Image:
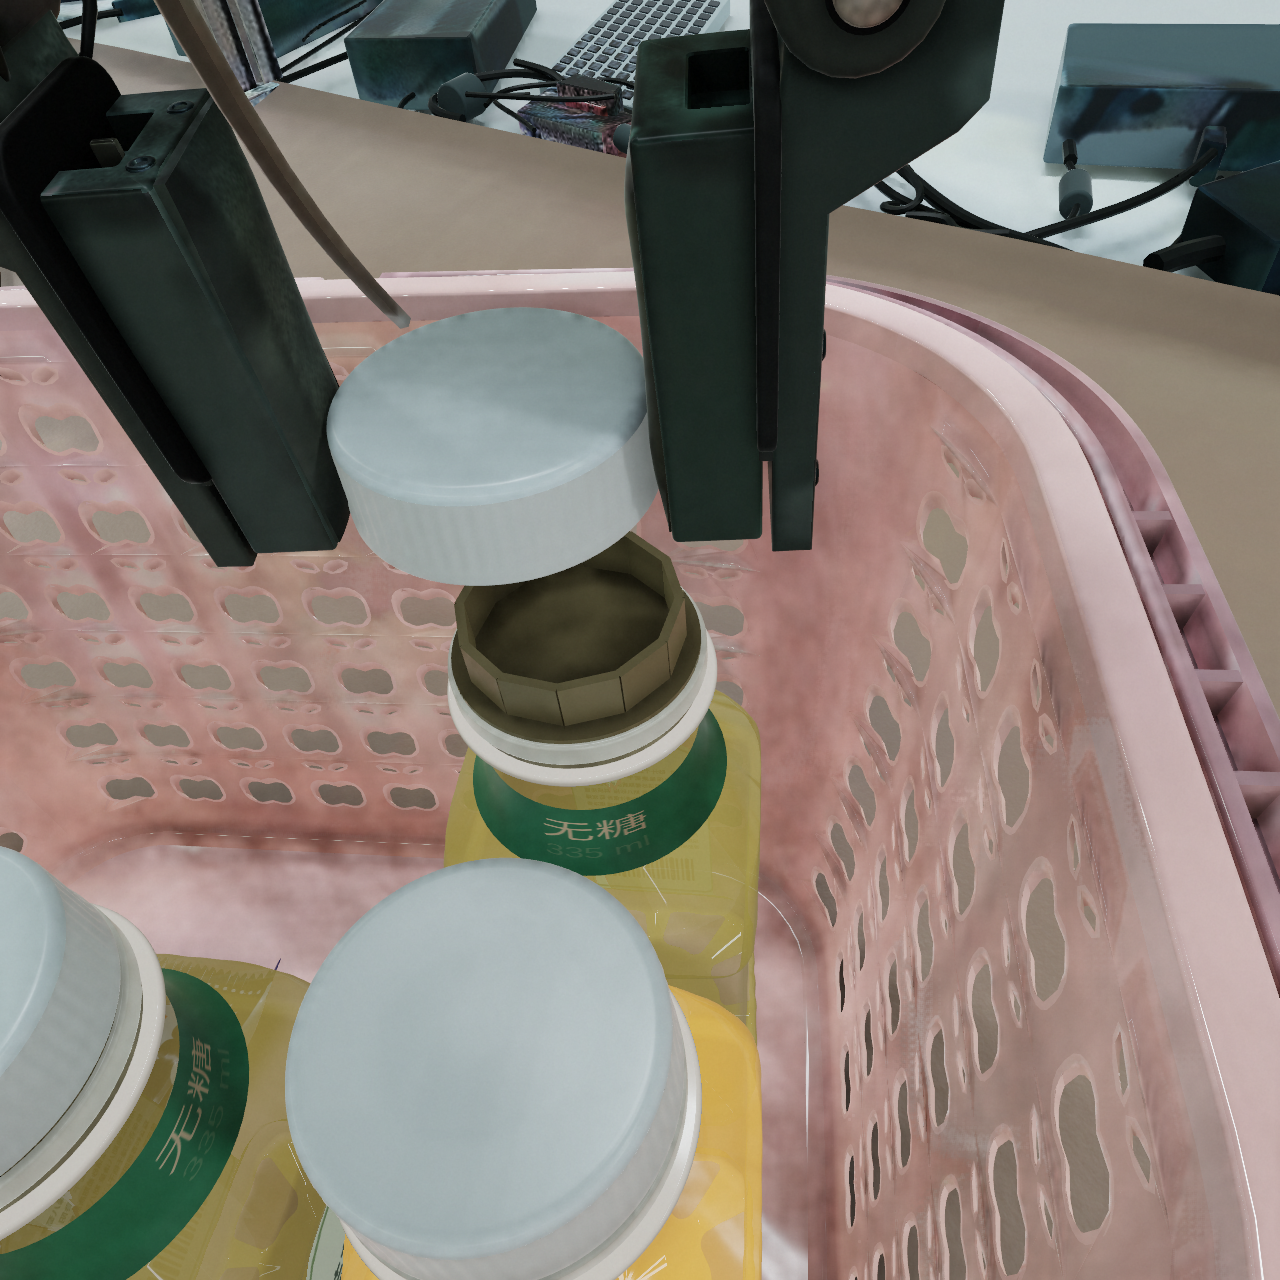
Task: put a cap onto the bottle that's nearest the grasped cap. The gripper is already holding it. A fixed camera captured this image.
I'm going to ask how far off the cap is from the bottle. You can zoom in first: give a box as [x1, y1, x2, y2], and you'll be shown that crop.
[180, 310, 770, 900]
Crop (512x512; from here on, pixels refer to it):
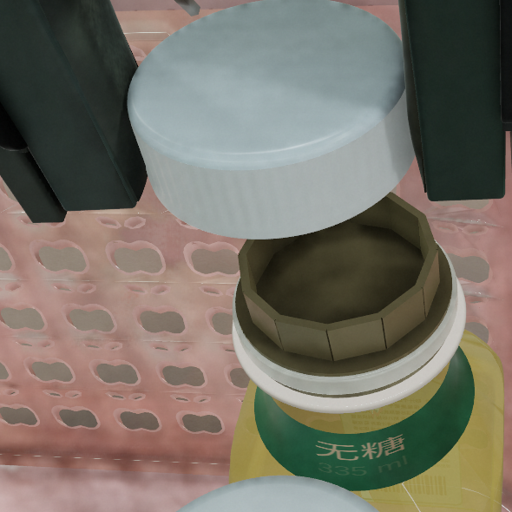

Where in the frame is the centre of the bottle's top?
(336, 251)

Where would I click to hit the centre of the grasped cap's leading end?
(284, 144)

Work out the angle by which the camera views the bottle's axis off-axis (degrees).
45.8 degrees

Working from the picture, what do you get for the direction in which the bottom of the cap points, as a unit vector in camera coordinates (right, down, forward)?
[0.08, 0.66, 0.75]

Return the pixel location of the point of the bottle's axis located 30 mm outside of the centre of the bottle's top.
(307, 98)

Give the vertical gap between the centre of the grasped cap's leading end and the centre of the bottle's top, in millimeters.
23.3 mm

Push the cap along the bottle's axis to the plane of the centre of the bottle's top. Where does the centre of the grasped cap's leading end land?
(310, 257)

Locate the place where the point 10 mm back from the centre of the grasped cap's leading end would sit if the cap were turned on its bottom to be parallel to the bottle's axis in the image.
(270, 85)

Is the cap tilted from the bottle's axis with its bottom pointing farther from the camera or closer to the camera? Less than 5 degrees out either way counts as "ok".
ok

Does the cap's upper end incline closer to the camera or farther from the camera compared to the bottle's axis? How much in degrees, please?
closer, 1.0 degrees

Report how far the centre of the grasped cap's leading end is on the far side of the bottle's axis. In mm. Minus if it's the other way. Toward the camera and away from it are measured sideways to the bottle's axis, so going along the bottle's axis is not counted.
-0.2

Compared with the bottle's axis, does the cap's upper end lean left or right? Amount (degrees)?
left, 0.3 degrees

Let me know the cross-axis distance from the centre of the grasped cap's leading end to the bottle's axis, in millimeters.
4.5 mm
